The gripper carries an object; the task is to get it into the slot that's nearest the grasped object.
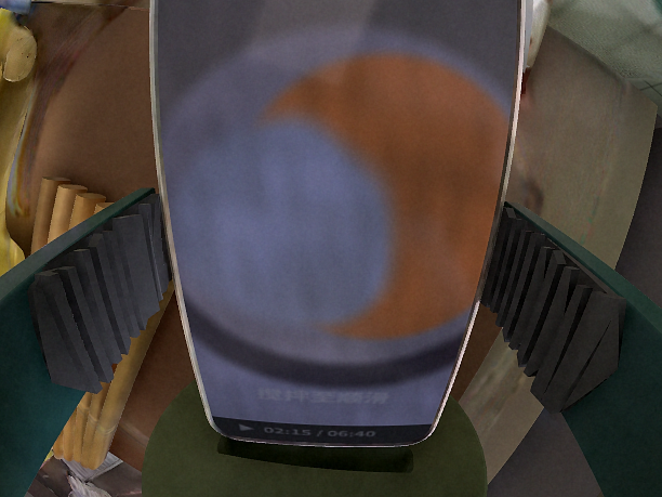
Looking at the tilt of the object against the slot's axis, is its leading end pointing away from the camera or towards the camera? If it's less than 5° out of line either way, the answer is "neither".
neither

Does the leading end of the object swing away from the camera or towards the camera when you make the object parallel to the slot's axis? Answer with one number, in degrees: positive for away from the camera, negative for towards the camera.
1

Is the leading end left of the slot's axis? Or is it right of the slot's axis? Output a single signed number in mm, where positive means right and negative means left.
2

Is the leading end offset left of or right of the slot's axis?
right

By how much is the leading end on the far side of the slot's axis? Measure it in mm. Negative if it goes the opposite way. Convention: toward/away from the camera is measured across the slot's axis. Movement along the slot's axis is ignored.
-2

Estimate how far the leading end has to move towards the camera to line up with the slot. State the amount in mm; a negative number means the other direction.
-2

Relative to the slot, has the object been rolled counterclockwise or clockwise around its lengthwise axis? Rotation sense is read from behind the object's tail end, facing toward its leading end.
counterclockwise

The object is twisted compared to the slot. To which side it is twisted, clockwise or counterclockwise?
Counterclockwise

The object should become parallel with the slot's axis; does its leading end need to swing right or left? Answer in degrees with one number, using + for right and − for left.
1

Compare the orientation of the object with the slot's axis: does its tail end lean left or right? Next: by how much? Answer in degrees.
1° right

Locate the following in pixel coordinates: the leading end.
[320, 436]

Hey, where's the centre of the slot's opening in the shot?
[314, 454]

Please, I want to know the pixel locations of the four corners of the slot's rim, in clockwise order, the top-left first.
[223, 429], [412, 447], [414, 472], [215, 452]

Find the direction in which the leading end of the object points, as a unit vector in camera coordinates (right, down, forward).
[-0.03, 0.90, 0.44]

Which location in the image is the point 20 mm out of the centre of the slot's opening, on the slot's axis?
[314, 427]

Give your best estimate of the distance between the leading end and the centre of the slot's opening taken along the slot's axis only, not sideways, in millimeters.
17

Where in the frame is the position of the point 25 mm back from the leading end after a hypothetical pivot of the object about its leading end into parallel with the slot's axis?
[321, 392]

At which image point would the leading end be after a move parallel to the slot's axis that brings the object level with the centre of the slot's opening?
[320, 459]

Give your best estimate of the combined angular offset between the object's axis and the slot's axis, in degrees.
2
